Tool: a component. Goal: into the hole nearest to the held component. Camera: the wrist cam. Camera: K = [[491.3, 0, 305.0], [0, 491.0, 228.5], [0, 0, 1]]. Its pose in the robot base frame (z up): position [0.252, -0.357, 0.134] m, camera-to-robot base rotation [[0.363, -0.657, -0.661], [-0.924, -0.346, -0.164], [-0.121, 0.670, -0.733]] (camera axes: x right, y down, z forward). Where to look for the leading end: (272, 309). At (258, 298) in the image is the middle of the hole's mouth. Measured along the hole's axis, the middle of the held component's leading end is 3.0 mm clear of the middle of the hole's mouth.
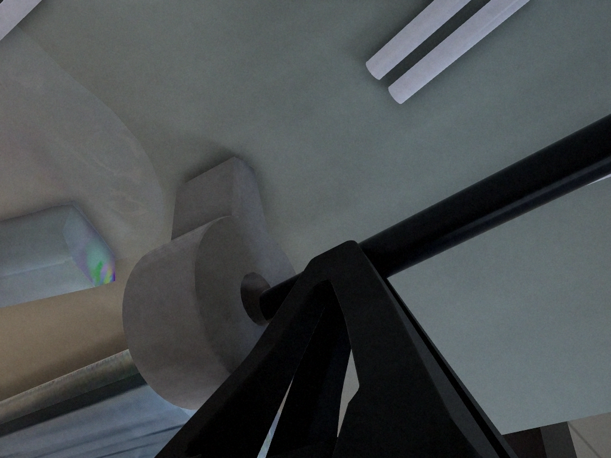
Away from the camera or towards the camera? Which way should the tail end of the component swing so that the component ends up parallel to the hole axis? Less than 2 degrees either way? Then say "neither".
neither

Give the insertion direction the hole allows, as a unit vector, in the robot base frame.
[-0.82, 0.57, 0.00]

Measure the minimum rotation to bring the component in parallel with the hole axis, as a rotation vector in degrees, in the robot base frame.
[-3, -4, -4]

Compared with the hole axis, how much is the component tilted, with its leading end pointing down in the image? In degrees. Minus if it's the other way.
6

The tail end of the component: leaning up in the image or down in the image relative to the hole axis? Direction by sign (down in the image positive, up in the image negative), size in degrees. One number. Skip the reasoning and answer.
-6

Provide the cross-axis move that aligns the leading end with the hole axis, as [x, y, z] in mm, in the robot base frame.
[1.8, 2.7, -2.5]

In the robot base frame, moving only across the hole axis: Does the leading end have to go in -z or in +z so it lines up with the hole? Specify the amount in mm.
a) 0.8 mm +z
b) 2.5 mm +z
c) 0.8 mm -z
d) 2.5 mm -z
d

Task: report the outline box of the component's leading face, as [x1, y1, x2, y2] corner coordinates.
[259, 291, 284, 327]

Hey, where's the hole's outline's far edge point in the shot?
(273, 294)

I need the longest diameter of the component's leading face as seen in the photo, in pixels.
39

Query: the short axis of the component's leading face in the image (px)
21

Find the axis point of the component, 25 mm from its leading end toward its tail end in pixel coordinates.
(344, 273)

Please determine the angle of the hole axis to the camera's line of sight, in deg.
55

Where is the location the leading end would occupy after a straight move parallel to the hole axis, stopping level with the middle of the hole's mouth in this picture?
(264, 312)

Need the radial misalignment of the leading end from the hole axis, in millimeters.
4.1
